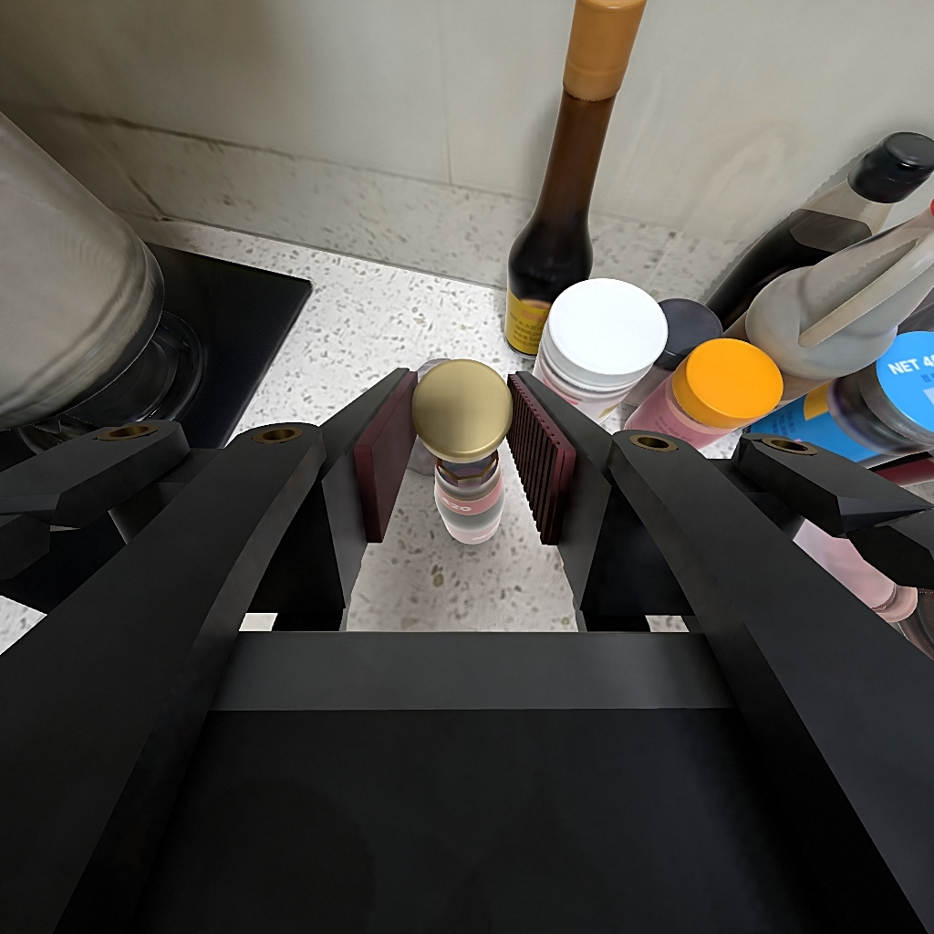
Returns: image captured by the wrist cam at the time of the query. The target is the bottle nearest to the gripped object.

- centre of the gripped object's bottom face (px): [462, 417]
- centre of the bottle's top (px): [465, 450]
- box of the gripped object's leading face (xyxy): [414, 372, 509, 463]
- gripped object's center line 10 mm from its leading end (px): [462, 407]
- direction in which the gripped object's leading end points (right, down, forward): [-0.03, 0.15, 0.99]
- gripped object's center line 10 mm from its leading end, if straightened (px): [460, 403]
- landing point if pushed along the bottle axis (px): [465, 450]
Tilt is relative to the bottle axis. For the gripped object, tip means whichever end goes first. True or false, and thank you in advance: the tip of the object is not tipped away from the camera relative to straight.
False
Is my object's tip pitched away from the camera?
Yes.
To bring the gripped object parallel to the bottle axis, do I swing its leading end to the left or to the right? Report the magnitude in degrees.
right, 2.6 degrees
